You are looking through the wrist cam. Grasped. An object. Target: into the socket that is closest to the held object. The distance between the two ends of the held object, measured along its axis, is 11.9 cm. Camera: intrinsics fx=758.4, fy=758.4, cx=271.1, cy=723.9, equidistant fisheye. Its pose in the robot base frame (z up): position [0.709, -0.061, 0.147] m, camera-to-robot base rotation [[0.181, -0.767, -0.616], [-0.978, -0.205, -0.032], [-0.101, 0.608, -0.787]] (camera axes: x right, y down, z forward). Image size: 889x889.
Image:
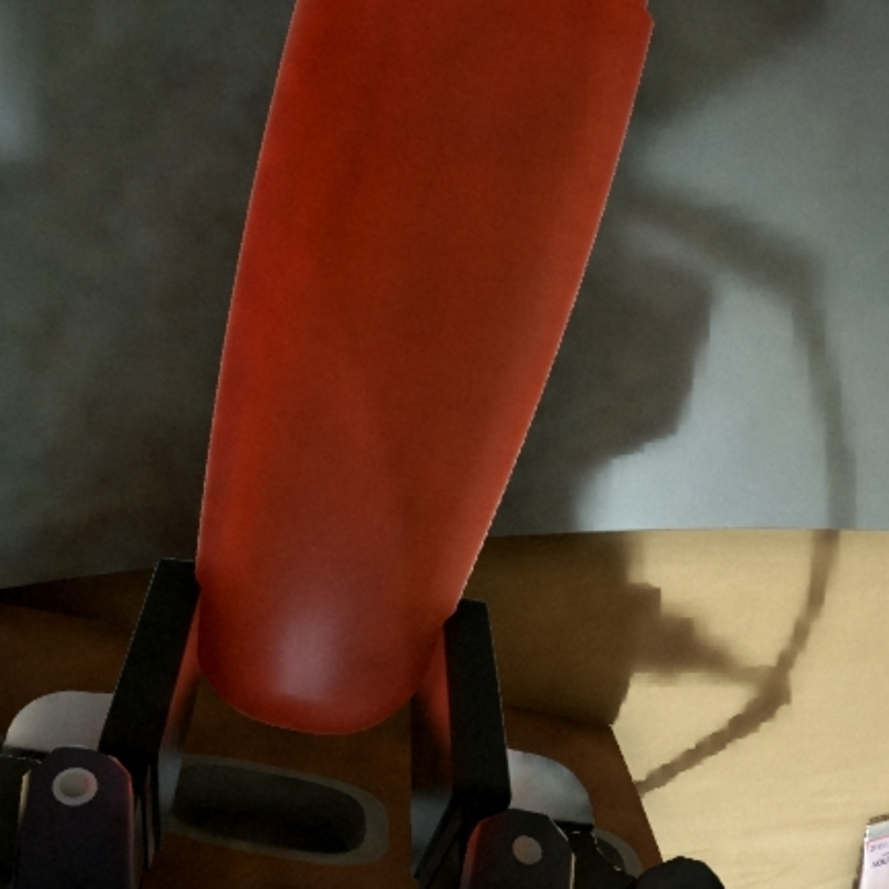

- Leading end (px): (290, 717)
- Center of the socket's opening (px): (268, 807)
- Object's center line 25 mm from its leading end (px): (329, 575)
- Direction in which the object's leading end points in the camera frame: [-0.21, 0.80, 0.56]
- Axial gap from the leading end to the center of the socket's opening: 20.8 mm
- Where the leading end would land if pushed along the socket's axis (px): (267, 808)
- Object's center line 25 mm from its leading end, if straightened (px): (325, 579)
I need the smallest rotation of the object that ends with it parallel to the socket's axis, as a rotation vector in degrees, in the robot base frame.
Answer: [0, -4, 1]
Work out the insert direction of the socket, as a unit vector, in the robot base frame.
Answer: [-1.00, 0.00, 0.00]
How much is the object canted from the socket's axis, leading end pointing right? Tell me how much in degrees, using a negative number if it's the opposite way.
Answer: -1
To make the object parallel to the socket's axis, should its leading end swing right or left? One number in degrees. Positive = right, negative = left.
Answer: 1
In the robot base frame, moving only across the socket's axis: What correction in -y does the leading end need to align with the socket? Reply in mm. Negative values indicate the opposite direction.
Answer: 0.1
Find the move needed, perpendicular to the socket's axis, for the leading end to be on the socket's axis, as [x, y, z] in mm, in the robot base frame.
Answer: [0.0, -0.1, -0.2]
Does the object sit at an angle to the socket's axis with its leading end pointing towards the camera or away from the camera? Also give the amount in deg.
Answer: 4° towards
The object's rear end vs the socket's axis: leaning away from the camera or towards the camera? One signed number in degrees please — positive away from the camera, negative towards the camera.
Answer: 4
